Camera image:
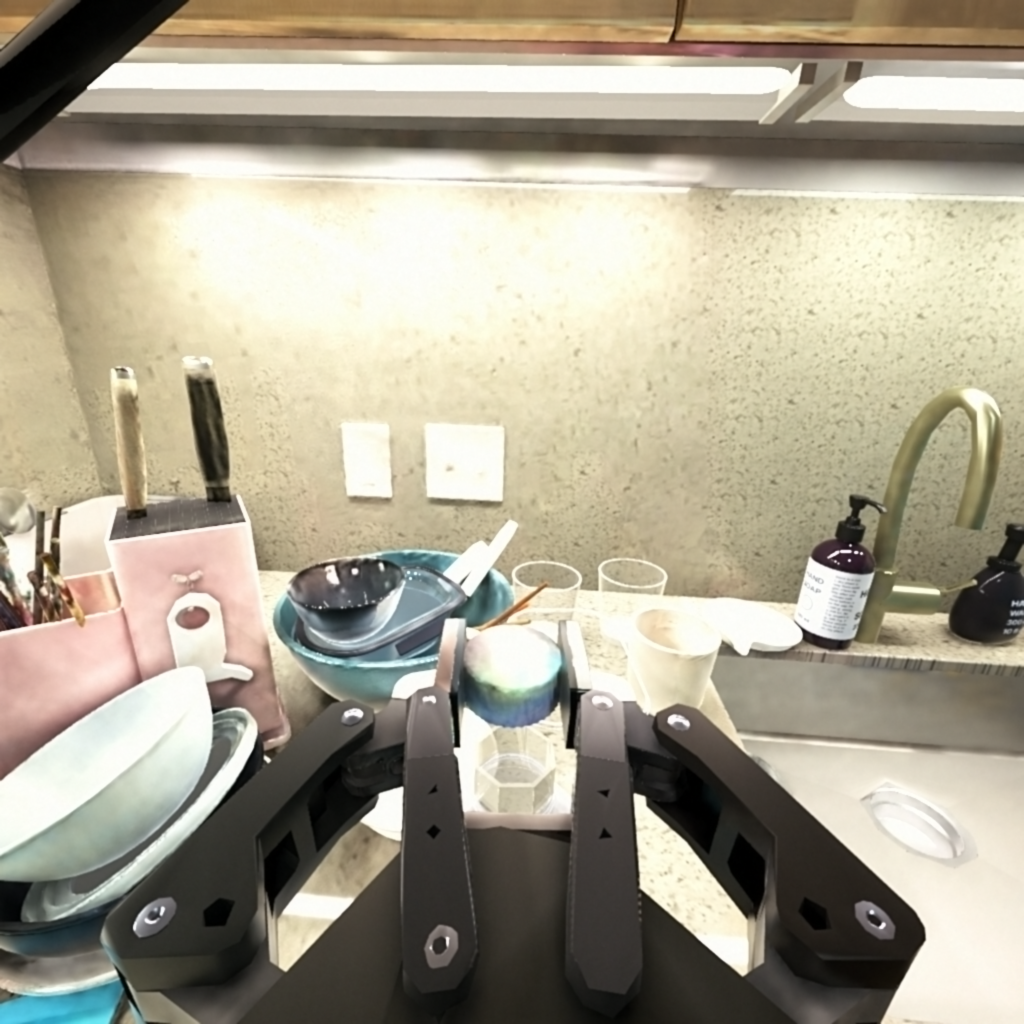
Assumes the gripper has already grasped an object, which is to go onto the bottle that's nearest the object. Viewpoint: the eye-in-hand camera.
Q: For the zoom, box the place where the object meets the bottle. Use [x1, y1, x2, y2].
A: [390, 630, 640, 880]
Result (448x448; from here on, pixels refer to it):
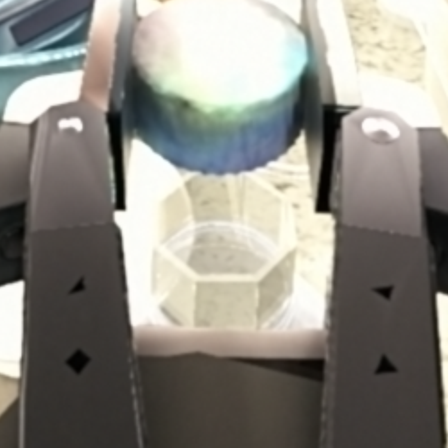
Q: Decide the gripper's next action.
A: Tilt the object's tail end 4 deg farther from the camera, pivoting on its lower end. Move the object 2.0 mm right and 9.2 mm closer to the camera. Then push it straight on.
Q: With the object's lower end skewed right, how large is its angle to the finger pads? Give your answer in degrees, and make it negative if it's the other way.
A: -1
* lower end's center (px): [217, 106]
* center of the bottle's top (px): [223, 220]
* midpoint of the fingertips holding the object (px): [218, 20]
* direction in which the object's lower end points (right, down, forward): [-0.04, 0.92, 0.39]
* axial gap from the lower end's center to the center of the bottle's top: 18.4 mm
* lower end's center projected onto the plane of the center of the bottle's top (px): [214, 183]
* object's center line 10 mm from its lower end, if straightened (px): [219, 62]
